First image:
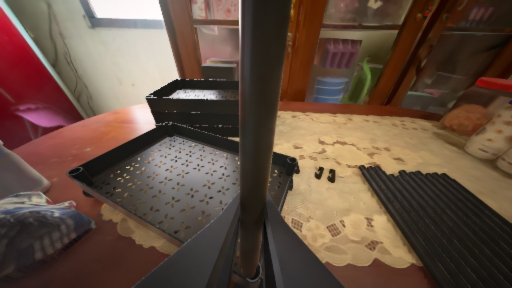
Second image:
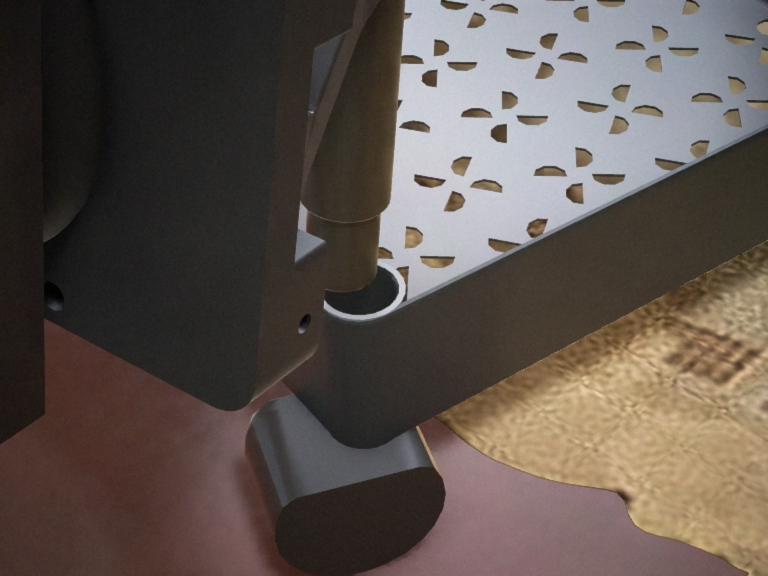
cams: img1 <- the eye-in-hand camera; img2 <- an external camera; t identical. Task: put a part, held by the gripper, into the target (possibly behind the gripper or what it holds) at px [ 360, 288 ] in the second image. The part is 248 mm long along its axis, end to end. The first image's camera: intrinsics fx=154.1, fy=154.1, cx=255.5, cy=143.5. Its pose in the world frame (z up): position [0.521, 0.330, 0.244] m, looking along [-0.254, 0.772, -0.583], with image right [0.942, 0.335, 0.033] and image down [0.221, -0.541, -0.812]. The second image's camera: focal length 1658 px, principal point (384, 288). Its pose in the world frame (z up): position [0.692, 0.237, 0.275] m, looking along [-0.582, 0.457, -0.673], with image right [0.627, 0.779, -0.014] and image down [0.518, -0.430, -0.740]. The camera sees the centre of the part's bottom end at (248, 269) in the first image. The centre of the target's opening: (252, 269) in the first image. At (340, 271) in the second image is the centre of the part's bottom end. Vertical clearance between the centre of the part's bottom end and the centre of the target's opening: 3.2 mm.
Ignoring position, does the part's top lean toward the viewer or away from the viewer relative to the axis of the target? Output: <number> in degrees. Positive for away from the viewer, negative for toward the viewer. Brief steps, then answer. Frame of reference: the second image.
Lower end at (340, 271)
30 mm back along its center line: (347, 136)
If it were straight, that would be at (335, 144)
The difference has a component of 7.7 px away from the viewer
At about 3.44 px/mm, that's 7.7 / 3.44 = 2.2 mm
Its top leans asin(2.2 / 30) = 4° that way, so its lower end points toward the viewer
Final answer: +4

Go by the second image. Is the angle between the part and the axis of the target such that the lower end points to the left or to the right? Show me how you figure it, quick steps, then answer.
Lower end at (340, 271)
30 mm back along its center line: (347, 136)
If it were straight, that would be at (335, 144)
The difference has a component of 12.7 px to the right
At about 5.67 px/mm, that's 12.7 / 5.67 = 2.2 mm
Its top leans asin(2.2 / 30) = 4° that way, so its lower end points to the left
Final answer: left

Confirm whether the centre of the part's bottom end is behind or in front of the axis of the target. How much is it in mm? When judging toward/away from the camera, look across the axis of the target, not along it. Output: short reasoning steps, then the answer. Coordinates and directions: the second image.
The second image: lower end at (340, 271), target at (360, 288)
The first image: lower end at (248, 269), target at (252, 269)
Let g be the gap along the axis, d the offset away from the second image's camera, and s the offset to the right in the second image
s ≈ -3.6 mm
In the second image it looks 3.3 mm out along the axis: 0.74 g + 0.67 d + 0.01 s = 3.3
In the first image it looks -3.7 mm across the axis (right is positive): -0.6 d + 0.8 s = -3.7
Solving: g = 3.3 mm, d = 1.4 mm
Final answer: behind, 1.4 mm
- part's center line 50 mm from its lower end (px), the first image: (250, 238)
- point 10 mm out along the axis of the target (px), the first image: (252, 266)
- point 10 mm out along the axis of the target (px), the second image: (359, 248)
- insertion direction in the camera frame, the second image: [0.01, 0.74, 0.67]
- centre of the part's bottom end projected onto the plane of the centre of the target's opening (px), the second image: (341, 284)
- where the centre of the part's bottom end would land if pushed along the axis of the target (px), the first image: (248, 270)

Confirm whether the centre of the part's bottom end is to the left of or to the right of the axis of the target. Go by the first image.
left

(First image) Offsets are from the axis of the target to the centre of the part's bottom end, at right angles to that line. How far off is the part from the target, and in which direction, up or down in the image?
0.8 mm down

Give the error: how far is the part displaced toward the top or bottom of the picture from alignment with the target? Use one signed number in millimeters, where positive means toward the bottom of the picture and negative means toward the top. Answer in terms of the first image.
+0.8 mm
